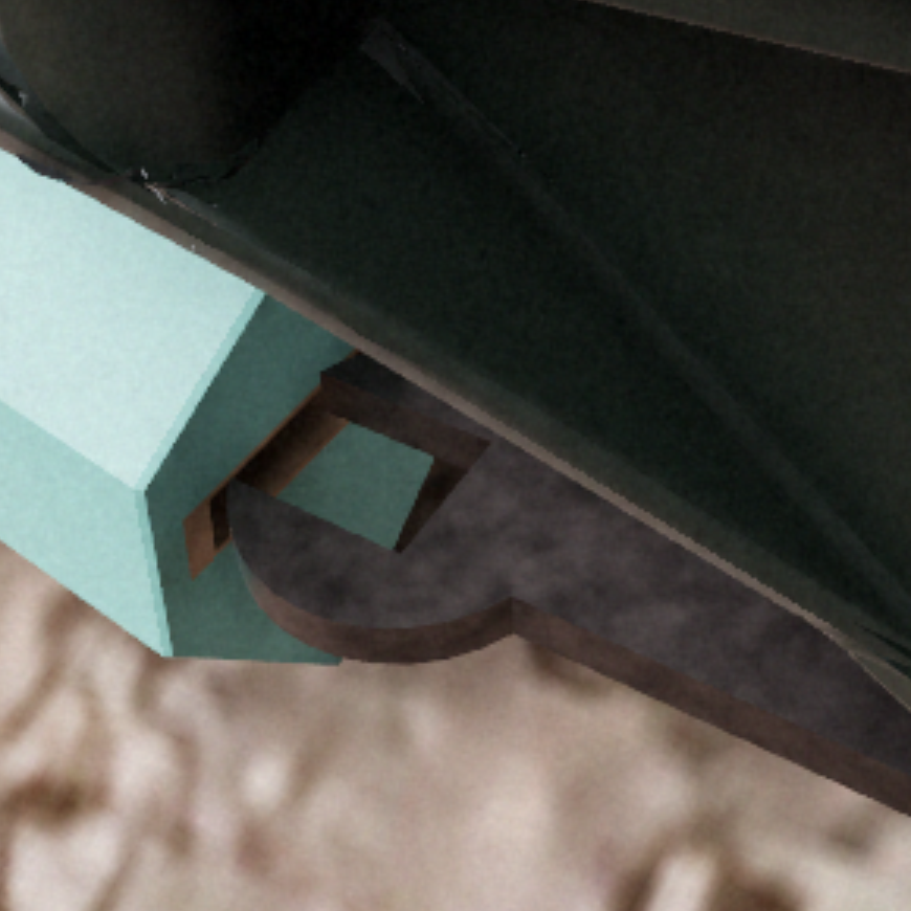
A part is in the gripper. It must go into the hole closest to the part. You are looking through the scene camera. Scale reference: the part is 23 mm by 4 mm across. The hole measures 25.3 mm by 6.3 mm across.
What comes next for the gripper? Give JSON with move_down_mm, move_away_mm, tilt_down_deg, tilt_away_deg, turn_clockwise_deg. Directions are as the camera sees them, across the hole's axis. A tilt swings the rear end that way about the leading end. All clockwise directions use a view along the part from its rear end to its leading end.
{"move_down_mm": -4.0, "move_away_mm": 5.7, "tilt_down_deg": 7, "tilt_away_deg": 3, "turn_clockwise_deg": 0}
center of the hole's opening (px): (333, 405)
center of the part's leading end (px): (278, 443)

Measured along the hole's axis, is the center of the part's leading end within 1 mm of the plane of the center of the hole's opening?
yes
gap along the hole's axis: 0.7 mm
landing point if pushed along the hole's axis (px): (271, 438)
